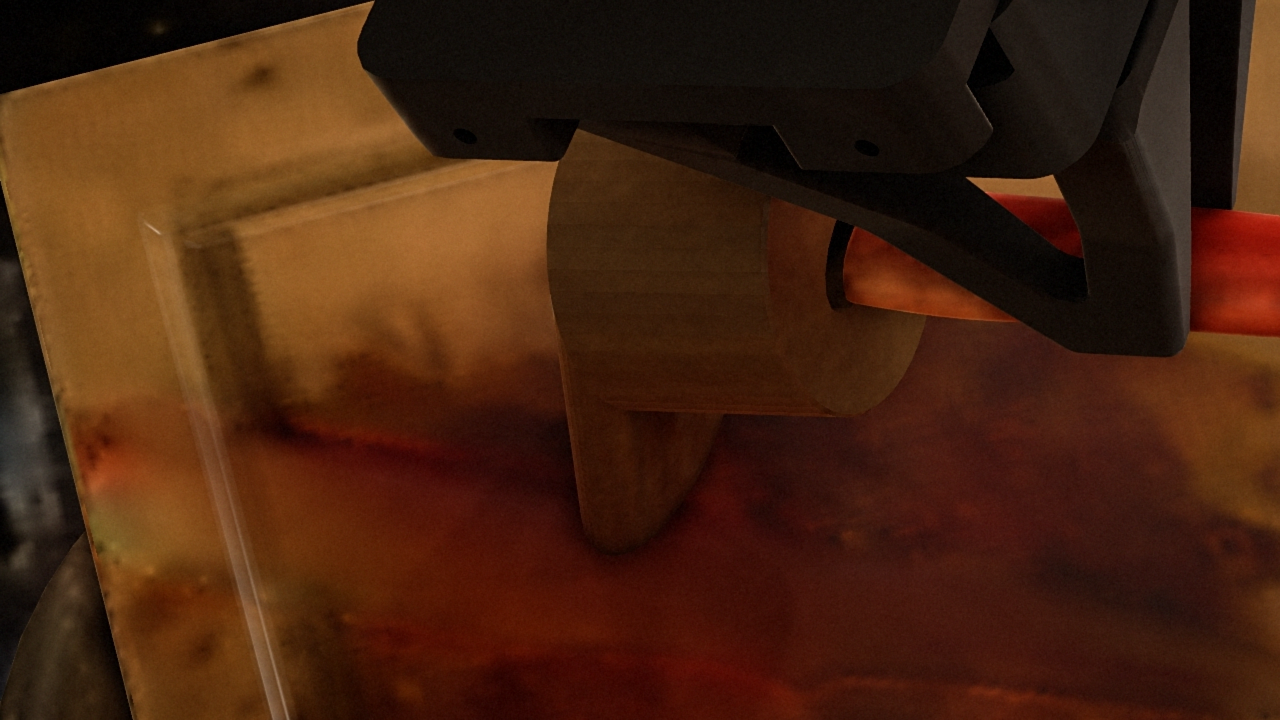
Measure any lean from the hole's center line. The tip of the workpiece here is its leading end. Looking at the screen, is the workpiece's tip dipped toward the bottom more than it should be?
No

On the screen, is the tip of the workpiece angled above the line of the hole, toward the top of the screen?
Yes
